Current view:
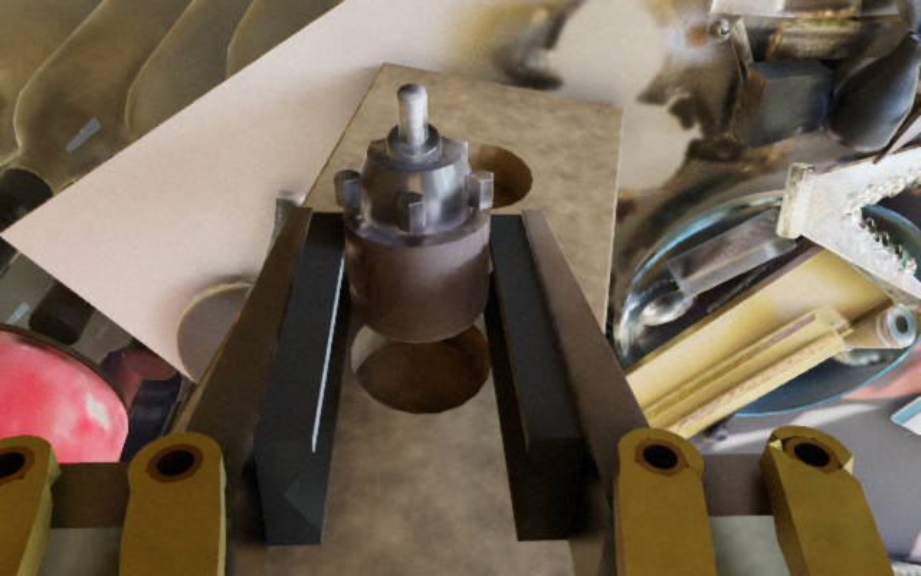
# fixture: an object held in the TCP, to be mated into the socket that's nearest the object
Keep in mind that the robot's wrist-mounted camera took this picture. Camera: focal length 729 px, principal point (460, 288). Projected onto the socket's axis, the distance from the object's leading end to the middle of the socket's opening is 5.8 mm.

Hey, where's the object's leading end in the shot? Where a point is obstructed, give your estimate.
(420, 305)
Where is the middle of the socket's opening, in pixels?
(421, 355)
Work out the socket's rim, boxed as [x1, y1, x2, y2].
[351, 304, 490, 413]
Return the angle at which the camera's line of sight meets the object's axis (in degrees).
55°
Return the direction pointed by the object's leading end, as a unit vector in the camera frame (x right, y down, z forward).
[0.00, 0.83, 0.56]
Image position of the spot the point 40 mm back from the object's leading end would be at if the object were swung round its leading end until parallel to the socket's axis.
(432, 150)
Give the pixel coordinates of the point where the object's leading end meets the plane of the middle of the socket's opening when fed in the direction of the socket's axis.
(418, 323)
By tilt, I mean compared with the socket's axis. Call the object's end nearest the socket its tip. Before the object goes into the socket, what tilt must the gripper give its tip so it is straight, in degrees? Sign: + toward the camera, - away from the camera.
-12°
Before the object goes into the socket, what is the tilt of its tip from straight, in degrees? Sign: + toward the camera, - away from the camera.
+12°
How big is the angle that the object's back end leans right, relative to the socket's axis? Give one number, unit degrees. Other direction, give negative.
-5
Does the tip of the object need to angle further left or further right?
Further left
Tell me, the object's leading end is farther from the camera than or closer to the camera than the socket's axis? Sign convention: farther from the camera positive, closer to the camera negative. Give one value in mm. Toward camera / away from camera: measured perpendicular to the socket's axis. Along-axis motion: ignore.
8.9
